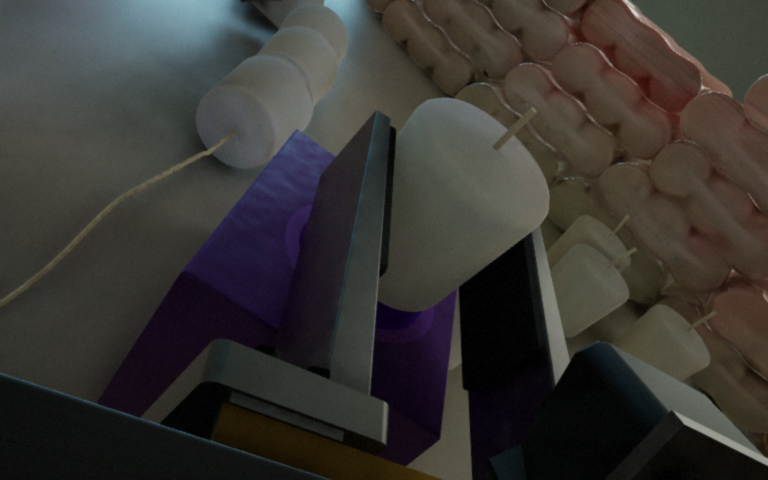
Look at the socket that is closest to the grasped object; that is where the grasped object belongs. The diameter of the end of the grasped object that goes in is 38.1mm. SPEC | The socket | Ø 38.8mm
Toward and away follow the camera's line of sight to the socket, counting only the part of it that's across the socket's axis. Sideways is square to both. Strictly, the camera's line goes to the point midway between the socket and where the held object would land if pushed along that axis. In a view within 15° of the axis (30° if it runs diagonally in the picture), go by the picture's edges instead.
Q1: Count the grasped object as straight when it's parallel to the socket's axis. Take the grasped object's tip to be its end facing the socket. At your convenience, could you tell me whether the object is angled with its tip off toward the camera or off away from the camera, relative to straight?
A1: Away
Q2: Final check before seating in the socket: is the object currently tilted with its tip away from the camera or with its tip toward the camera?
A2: It is tilted with its tip 7.9° away from the camera.
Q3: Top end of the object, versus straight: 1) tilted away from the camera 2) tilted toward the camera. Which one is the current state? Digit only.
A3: 2
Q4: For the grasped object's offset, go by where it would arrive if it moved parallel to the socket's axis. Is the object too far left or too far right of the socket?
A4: right
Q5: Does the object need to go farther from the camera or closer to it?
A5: Closer to the camera, by 6 mm.
